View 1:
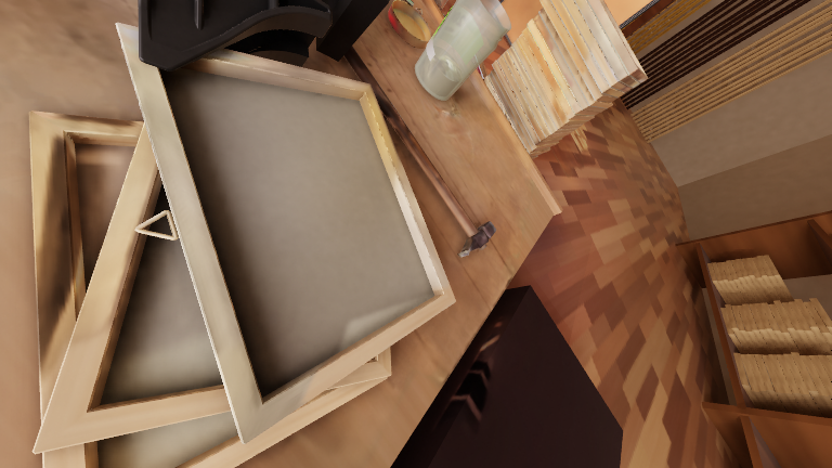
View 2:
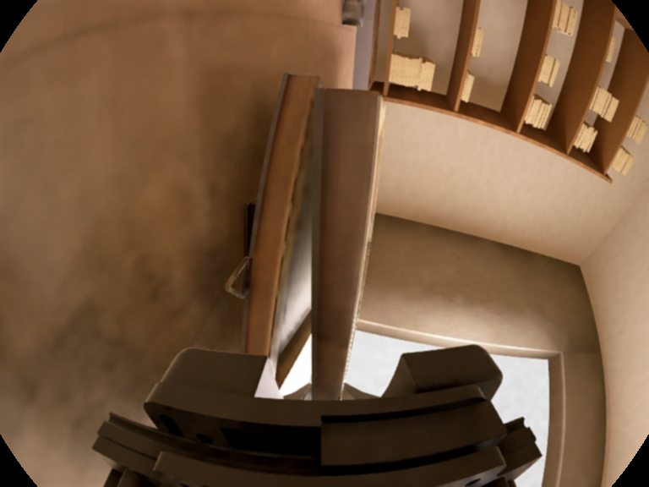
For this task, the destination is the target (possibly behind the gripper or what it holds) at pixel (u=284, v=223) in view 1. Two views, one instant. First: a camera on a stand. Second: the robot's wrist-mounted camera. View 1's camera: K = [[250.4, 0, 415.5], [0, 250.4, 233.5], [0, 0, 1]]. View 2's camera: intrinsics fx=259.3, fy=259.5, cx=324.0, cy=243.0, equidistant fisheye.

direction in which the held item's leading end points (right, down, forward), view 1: [-0.62, 0.31, 0.72]
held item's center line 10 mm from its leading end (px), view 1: [319, 201]
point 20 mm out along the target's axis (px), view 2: [357, 251]

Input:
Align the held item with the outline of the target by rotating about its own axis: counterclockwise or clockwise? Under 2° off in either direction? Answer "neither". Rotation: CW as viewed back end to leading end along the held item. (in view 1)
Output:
clockwise
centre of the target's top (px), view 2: [331, 246]
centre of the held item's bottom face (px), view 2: [352, 230]
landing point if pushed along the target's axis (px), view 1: [310, 214]
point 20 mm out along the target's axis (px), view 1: [289, 212]

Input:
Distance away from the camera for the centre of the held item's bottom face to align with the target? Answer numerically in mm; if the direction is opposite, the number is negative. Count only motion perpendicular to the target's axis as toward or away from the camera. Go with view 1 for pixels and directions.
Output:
-16

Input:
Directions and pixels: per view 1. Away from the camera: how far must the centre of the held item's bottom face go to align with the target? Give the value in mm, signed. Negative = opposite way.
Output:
-16
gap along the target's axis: 14 mm

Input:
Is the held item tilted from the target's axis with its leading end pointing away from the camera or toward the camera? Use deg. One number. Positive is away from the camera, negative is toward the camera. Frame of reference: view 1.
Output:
-1
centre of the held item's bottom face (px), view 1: [314, 206]
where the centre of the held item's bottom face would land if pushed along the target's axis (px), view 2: [333, 226]
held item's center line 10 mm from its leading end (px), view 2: [366, 232]
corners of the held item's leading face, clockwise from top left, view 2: [314, 88], [372, 105], [358, 252], [311, 430]
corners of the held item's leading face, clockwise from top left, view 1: [84, 35], [364, 93], [446, 302], [208, 458]

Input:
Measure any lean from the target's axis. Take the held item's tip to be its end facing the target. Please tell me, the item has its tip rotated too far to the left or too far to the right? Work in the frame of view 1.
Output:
Too far to the left.

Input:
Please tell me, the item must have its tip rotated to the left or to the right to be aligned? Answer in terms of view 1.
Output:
To the right.
